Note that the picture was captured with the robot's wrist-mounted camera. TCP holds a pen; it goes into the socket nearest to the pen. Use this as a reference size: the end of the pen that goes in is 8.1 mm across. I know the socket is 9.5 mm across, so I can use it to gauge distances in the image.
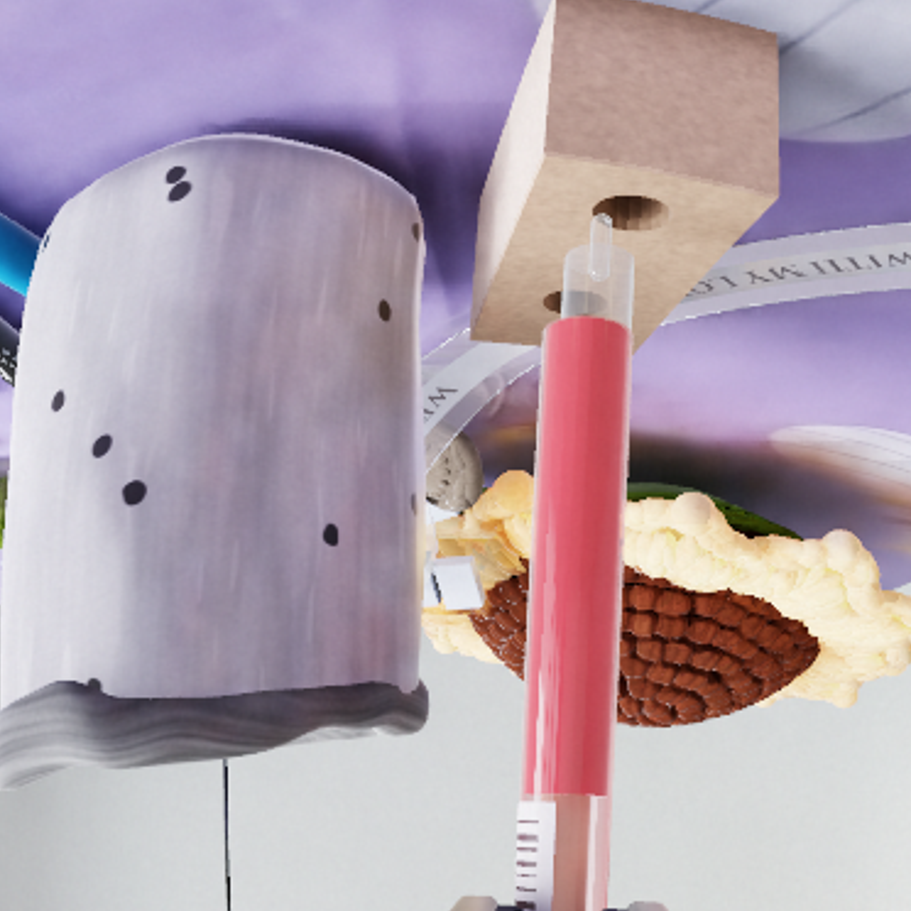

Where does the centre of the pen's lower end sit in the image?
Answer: [602, 215]
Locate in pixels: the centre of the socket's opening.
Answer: [632, 213]
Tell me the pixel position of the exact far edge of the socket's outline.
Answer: [630, 231]
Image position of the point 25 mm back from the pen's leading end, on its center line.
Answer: [594, 375]
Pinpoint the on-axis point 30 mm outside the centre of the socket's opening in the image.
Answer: [622, 417]
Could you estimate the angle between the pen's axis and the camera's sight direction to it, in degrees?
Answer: 54
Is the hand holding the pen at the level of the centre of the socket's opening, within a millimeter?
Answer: Yes
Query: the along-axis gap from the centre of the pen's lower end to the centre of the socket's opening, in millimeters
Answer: 0
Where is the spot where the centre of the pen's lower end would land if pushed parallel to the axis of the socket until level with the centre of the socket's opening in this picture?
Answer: [602, 214]
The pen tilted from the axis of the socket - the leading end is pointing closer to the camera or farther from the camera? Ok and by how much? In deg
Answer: 4° farther
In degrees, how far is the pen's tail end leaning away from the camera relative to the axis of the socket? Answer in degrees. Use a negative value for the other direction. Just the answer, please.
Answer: -4
